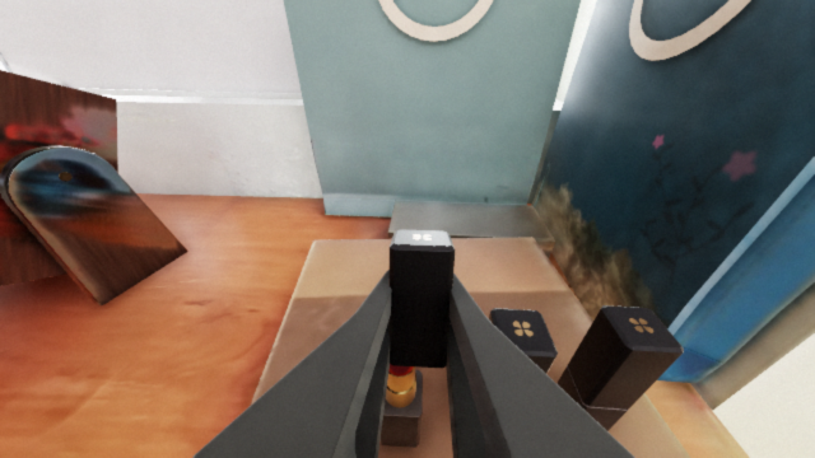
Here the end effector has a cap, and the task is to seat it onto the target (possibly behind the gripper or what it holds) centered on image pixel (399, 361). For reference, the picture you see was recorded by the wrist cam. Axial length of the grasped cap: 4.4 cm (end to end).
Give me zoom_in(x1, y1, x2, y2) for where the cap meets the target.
zoom_in(280, 170, 510, 400)
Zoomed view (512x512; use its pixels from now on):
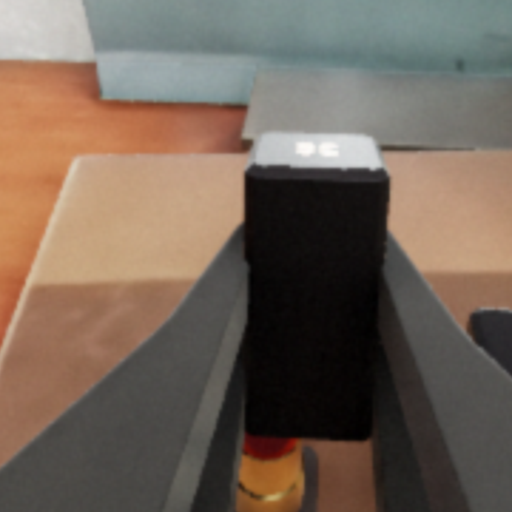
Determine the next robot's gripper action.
Swing the cap's upper end 19° toward the camera, pivoting on its lower end. Move the cap 7.0 mm left and 2.2 mm away from the camera. Then push it straight on.
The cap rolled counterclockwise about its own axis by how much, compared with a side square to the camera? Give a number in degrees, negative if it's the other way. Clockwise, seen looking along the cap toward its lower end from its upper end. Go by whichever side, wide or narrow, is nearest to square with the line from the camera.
1
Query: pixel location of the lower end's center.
x=307, y=395
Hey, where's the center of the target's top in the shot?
x=267, y=427
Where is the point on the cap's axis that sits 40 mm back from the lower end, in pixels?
x=316, y=172
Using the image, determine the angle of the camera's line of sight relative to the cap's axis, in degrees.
52°
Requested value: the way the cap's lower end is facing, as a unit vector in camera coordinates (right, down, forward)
[-0.02, 0.97, 0.26]
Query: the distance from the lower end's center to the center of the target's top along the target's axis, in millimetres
14.1 mm
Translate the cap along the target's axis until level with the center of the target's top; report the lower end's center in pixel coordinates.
x=305, y=440
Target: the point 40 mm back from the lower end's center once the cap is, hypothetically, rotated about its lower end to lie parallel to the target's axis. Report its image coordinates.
x=317, y=218
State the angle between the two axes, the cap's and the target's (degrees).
19°
